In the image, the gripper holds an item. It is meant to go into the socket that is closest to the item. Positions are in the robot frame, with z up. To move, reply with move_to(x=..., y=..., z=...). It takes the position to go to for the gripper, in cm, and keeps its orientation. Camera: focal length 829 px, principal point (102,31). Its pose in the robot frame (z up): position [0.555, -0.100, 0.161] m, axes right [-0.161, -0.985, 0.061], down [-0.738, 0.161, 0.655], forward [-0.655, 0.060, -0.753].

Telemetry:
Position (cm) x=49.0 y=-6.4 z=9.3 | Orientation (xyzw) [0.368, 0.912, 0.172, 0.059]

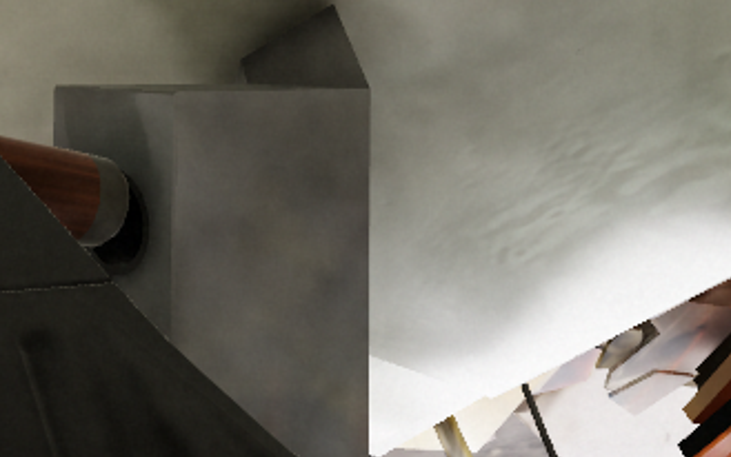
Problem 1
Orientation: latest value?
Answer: [0.368, 0.912, 0.172, 0.059]
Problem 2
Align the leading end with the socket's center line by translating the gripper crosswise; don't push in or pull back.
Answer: move_to(x=48.6, y=-6.1, z=9.3)
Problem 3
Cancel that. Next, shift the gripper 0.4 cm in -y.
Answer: move_to(x=49.0, y=-6.8, z=9.3)
